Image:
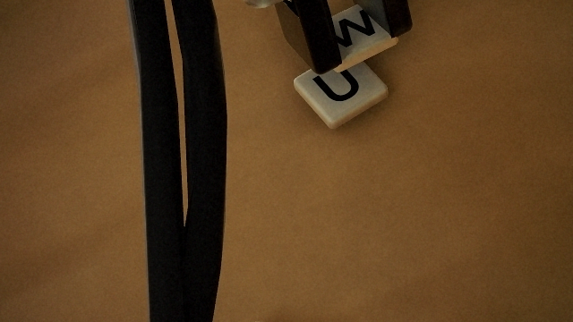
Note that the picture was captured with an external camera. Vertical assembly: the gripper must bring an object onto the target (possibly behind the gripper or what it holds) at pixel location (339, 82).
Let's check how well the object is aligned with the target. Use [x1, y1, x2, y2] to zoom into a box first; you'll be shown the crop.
[240, 0, 480, 240]
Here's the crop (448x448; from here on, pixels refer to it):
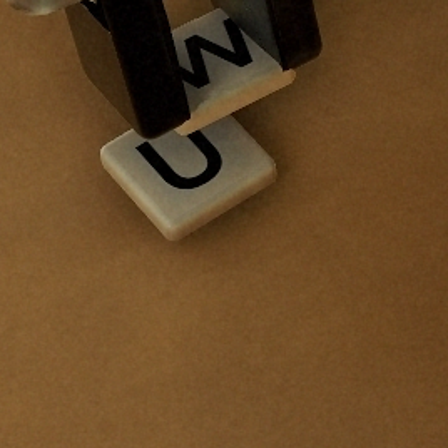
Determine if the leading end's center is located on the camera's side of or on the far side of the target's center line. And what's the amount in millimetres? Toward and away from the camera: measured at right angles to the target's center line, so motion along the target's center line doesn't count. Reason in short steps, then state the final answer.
Leading end at (211, 79), target at (186, 154)
Gap along the axis ≈ 7.2 mm
Pushed straight on, it lands at (215, 111)
Its miss has a component of 39.0 px away from the camera
Scale that way ≈ 5.51 px/mm
Offset = 39.0 / 5.51 = 7.1 mm
Answer: far side, 7.1 mm
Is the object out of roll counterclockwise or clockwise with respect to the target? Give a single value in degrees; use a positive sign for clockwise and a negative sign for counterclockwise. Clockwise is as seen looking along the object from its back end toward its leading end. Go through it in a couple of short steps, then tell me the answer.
Across its leading end, its midline runs from (152, 108) to (269, 50)
Matched to the target, that would run from (155, 111) to (266, 47)
So it's rolled about 6° clockwise
Answer: 6
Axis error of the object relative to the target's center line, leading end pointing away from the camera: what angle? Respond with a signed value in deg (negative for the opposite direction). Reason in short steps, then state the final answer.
If it were straight, the object would be seen about 40° from end-on
It's seen about 53° from end-on
Its back end leans 53 - 40 = 13° away from the camera, so its leading end points towards the camera
Answer: -13
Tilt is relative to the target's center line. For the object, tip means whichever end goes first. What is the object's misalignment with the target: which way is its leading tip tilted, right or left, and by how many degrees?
Right, 6 degrees
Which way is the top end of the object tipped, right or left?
It's tipped left.
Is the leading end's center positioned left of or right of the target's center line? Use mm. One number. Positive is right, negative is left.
4.9
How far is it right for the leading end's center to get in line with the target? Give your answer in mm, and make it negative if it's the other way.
-4.9
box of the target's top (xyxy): [94, 81, 280, 230]
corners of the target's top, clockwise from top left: (94, 146), (204, 81), (280, 163), (168, 230)
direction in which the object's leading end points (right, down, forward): [0.24, 0.72, 0.65]
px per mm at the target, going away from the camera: 5.6
